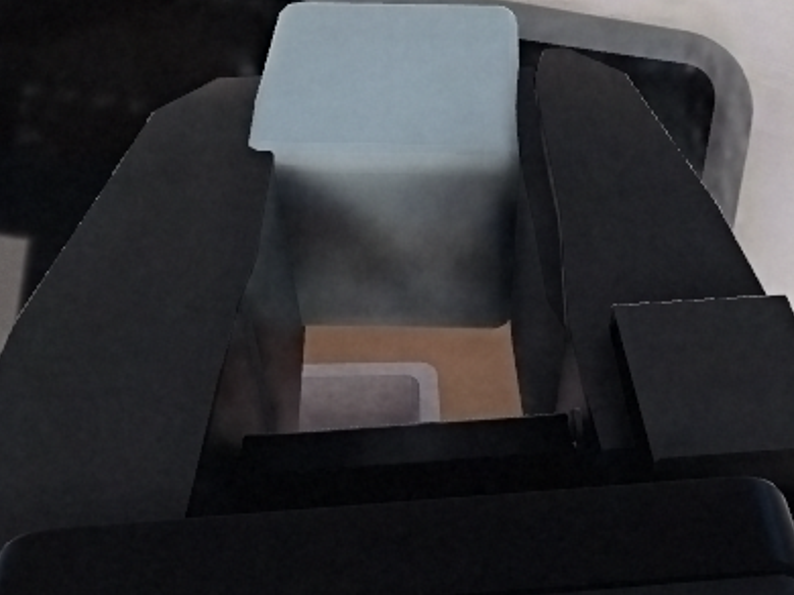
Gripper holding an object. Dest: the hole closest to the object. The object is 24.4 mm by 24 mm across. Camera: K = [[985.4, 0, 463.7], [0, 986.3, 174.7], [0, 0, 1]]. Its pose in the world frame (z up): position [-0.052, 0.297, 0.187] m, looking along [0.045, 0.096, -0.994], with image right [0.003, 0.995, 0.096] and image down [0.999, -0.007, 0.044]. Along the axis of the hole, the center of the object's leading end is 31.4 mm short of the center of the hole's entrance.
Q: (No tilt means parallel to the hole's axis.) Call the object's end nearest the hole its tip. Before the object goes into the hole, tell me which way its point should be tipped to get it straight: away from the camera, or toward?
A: Toward
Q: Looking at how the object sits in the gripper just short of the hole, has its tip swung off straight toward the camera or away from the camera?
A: Its tip has swung 12° away from the camera.
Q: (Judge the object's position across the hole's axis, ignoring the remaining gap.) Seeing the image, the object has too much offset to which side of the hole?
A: The right
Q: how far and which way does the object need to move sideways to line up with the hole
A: 11 mm left
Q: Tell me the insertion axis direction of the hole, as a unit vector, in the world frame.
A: [0.87, 0.00, -0.49]
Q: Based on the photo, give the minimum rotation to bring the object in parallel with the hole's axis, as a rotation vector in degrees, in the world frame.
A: [-2, -12, -3]
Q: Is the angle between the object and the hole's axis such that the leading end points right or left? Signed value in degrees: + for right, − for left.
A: 4
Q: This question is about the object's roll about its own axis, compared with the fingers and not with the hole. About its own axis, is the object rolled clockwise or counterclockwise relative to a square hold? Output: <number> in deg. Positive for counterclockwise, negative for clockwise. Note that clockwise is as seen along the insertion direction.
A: -6
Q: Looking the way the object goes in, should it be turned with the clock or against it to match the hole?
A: Against it
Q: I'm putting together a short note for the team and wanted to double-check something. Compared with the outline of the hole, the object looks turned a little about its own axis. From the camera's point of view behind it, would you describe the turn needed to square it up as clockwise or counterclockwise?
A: Counterclockwise
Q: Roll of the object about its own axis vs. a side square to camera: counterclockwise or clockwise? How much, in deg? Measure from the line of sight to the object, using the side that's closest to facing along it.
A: clockwise, 7 deg
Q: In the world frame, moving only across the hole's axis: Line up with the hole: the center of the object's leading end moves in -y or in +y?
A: -y
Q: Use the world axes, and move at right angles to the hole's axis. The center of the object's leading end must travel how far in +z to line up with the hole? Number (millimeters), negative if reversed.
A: 0
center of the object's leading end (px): (399, 246)
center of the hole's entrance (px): (311, 453)
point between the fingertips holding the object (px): (388, 139)
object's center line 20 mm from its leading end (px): (391, 106)
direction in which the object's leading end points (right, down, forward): [0.00, 0.72, 0.69]
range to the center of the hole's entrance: 13.0 cm
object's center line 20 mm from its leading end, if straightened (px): (401, 82)
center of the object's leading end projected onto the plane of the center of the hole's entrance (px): (397, 448)
